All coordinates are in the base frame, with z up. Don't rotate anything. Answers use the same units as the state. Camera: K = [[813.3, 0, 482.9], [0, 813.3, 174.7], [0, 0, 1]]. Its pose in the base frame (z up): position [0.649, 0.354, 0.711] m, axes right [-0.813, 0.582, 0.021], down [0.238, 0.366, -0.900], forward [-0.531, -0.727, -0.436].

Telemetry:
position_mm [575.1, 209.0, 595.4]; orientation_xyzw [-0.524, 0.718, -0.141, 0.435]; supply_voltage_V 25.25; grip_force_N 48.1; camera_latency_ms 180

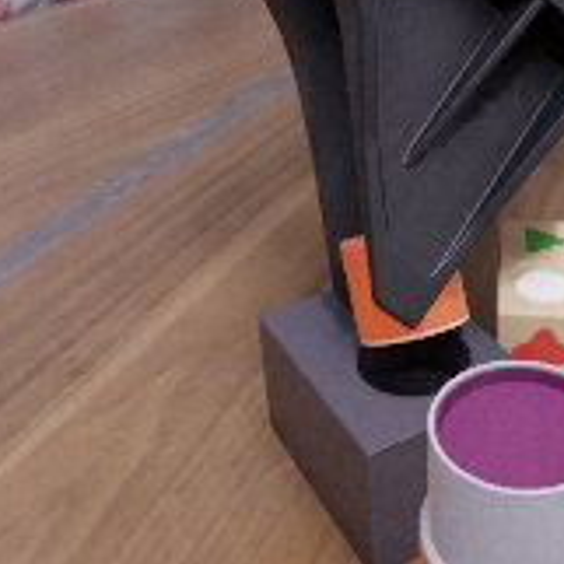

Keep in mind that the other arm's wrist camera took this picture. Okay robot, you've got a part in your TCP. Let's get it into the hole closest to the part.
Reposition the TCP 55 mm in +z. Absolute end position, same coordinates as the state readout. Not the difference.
[575.1, 209.0, 650.4]
